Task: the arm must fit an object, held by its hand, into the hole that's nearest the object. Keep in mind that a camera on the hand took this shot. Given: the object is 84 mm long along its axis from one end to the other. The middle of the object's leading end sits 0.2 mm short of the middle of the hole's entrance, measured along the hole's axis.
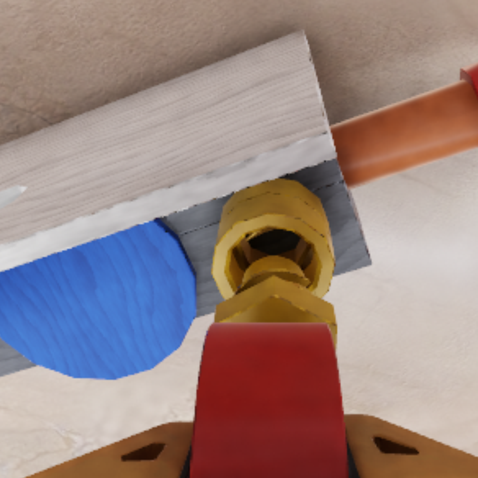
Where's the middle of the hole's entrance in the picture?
[272, 269]
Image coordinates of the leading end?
[273, 279]
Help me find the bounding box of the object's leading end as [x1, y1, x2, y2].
[244, 252, 303, 304]
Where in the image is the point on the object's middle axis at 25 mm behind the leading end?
[274, 342]
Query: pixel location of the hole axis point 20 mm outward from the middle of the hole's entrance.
[271, 318]
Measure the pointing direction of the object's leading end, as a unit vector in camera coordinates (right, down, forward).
[0.02, -0.39, 0.92]
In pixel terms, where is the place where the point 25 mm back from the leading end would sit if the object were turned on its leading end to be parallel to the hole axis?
[272, 345]
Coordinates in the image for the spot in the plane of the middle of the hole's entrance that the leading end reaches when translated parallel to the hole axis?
[273, 279]
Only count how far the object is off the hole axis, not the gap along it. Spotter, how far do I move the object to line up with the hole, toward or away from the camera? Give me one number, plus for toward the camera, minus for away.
+2.8 mm
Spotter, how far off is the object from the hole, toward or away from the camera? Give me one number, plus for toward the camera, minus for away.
-2.8 mm
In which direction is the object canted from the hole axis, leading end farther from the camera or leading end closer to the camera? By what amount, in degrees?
1 deg farther
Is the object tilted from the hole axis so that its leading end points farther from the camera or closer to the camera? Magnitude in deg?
1 deg farther
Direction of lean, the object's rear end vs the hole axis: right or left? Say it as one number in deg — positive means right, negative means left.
1
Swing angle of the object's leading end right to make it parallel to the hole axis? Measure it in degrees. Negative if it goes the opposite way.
1
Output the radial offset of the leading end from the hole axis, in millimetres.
2.8
